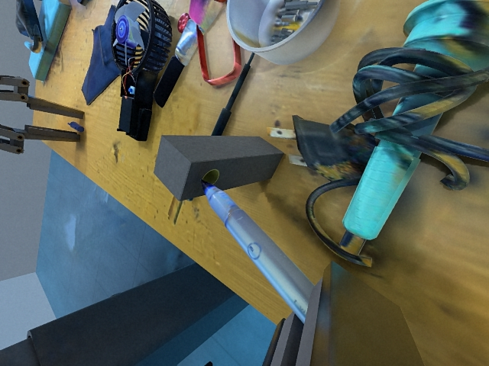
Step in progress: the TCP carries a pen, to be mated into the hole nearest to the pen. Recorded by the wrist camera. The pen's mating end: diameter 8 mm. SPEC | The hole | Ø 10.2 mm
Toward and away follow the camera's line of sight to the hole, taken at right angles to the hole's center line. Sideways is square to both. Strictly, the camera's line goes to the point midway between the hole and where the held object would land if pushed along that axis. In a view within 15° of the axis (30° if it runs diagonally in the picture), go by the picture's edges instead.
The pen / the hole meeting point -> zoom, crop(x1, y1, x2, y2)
crop(150, 150, 250, 250)
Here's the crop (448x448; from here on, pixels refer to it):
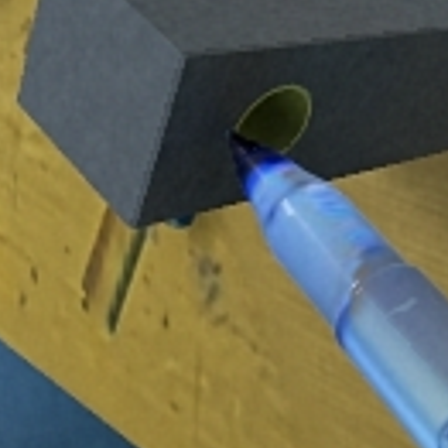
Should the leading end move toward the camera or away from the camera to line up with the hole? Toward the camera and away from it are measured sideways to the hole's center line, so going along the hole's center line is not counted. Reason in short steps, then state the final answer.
Leading end at [228, 131], hole at [272, 126]
Gap along the axis ≈ 0.1 mm
Pushed straight in, it lands at [227, 131]
Its miss has a component of 28.9 px toward the camera
Scale that way ≈ 5.32 px/mm
Offset = 28.9 / 5.32 = 5.4 mm
So: Away
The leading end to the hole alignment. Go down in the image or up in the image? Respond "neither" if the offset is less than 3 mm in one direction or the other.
Up
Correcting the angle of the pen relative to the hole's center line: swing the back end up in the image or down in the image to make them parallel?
Up
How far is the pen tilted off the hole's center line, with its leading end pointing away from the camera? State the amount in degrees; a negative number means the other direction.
6
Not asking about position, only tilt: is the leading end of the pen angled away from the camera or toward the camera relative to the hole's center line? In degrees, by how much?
Away, 6°
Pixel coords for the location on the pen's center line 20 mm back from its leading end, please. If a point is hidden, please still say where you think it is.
[330, 249]
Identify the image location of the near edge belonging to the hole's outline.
[253, 107]
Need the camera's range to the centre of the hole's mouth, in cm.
11.4 cm
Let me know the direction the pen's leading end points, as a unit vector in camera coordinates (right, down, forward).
[-0.60, -0.57, 0.56]
